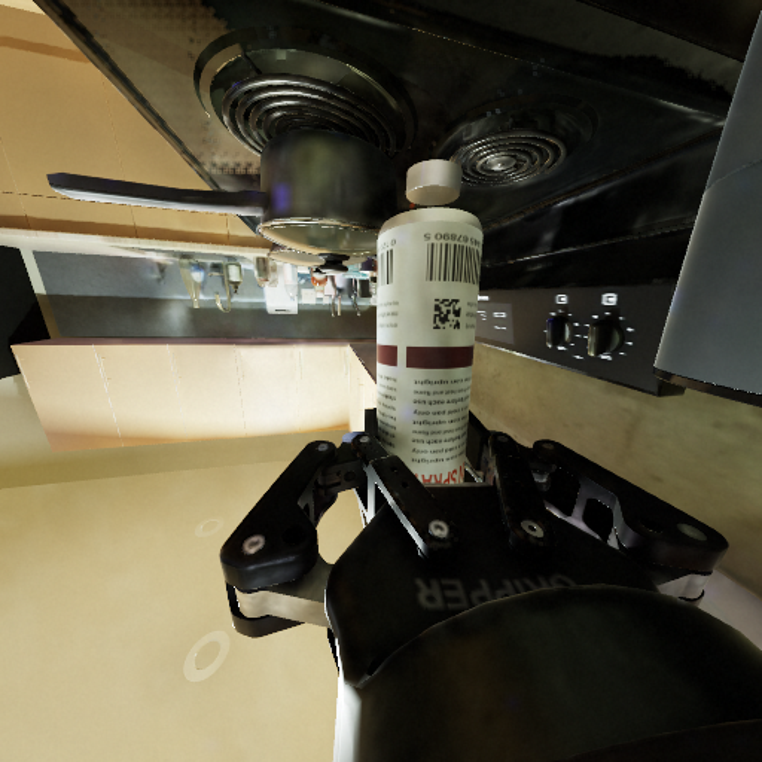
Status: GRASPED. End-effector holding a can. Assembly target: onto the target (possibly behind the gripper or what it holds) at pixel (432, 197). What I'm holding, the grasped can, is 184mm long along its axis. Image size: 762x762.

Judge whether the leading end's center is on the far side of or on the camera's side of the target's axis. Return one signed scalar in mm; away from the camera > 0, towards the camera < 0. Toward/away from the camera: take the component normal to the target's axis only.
2.6
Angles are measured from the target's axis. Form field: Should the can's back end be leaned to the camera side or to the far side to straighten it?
The back end should be leaned 6° to the far side.
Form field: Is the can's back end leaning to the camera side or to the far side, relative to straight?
The back end leans 6° to the camera side.
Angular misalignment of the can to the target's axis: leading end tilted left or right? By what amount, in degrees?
left, 2 degrees
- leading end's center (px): (429, 229)
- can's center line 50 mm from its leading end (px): (424, 327)
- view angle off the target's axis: 72 degrees
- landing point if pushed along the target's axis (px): (431, 199)
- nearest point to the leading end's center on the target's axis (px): (429, 227)
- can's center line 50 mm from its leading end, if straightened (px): (421, 327)
